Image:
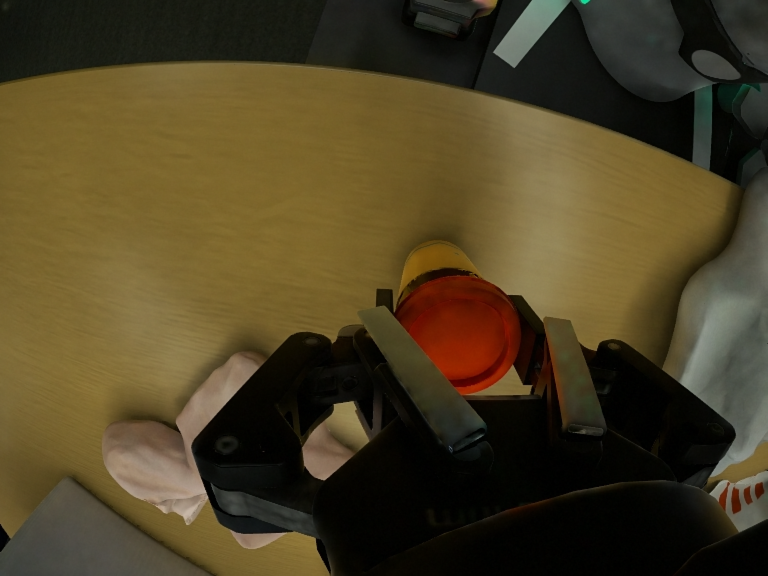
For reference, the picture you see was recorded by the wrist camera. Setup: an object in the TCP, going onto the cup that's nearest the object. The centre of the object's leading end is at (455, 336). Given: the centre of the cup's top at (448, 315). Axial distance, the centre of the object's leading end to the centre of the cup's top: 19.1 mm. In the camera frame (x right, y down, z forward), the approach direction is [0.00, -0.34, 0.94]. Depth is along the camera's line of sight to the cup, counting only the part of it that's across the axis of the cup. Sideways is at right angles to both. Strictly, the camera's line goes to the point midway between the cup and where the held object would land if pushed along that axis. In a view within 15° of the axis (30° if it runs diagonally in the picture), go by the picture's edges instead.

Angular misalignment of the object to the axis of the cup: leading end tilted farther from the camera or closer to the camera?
Closer

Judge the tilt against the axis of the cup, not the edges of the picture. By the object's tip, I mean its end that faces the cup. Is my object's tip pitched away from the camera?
No.

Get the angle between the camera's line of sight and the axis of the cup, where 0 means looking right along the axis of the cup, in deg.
26

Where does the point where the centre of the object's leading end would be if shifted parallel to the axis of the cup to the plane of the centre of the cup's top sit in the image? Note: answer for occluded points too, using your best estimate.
(447, 316)
